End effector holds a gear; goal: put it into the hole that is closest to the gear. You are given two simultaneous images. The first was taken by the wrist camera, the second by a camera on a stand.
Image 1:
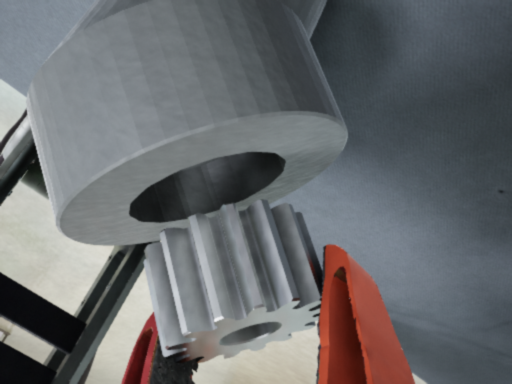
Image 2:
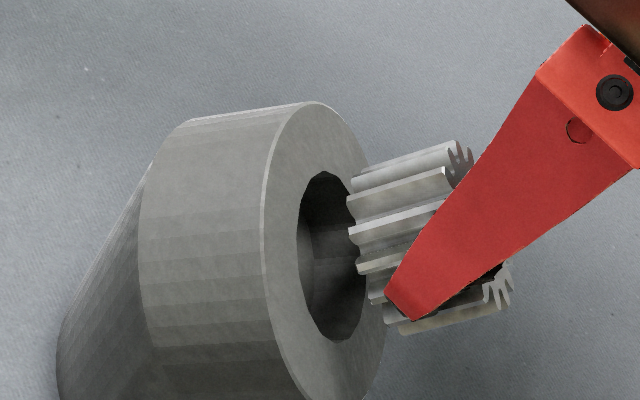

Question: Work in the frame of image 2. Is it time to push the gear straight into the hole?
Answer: No. Tilt the gear's tail end 10.0° toward the bottom of the picture, pivoting on its leading end. Then slide it straight in.
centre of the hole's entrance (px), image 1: (209, 190)
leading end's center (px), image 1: (224, 240)
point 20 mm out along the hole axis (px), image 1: (233, 260)
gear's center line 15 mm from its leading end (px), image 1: (239, 294)
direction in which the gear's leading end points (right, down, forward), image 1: [-0.27, -0.86, 0.44]
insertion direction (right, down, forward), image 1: [-0.33, -0.90, 0.28]
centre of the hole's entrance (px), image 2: (333, 256)
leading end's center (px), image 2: (385, 251)
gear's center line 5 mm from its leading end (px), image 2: (403, 246)
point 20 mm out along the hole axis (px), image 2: (408, 249)
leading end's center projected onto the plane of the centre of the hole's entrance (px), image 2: (332, 256)
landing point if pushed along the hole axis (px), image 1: (207, 190)
